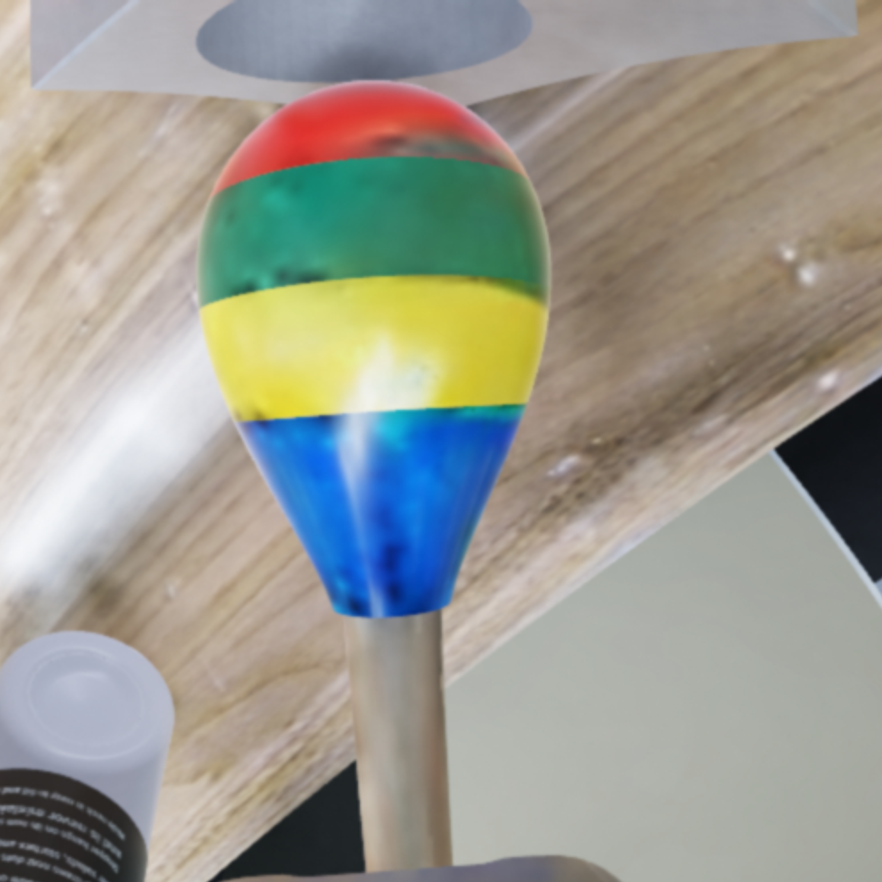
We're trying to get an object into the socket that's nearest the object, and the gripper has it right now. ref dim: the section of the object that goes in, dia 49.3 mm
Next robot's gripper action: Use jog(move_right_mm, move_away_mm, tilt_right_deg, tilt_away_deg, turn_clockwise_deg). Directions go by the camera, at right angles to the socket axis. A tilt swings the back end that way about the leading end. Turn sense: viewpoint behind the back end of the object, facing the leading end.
jog(0.2, 0.0, 0, 0, 0)
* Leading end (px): [365, 87]
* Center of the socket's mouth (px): [364, 34]
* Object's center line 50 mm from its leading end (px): [378, 377]
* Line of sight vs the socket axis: 68°
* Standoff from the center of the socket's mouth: 10.1 mm
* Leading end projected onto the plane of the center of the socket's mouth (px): [362, 34]
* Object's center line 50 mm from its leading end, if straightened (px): [379, 377]
